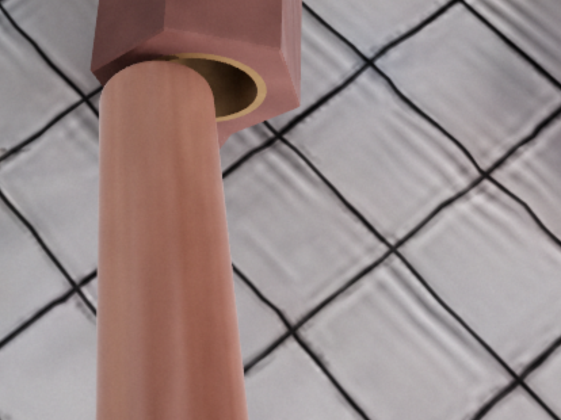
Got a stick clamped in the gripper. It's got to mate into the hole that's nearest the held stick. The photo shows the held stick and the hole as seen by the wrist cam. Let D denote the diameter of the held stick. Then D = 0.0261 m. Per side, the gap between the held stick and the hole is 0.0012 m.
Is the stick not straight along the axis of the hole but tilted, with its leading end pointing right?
no
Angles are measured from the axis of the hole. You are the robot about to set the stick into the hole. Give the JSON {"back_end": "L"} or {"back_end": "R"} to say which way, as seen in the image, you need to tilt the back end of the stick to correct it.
{"back_end": "L"}
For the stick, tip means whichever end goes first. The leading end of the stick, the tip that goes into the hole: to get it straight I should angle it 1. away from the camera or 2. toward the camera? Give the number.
2
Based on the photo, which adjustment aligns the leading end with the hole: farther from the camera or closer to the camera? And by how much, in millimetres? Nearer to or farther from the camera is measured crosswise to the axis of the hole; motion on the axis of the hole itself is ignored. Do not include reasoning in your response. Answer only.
farther, 5.0 mm
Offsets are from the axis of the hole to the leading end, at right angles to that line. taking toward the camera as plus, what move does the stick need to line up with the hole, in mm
-5.0 mm
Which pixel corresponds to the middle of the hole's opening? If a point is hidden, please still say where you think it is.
(197, 90)
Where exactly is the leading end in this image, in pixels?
(156, 100)
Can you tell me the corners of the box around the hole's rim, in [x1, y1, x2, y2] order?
[138, 58, 257, 118]
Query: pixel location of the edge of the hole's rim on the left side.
(137, 85)
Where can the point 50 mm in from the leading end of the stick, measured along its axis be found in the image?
(165, 287)
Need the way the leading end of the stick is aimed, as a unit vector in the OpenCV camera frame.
[-0.04, -0.80, 0.60]
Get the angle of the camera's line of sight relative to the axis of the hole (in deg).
60 degrees
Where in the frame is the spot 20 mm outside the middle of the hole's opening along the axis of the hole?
(192, 167)
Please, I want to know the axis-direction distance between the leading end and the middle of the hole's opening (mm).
6.2 mm
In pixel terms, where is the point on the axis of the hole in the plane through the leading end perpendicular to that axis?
(195, 113)
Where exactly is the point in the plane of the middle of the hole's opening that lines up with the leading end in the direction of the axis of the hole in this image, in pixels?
(158, 76)
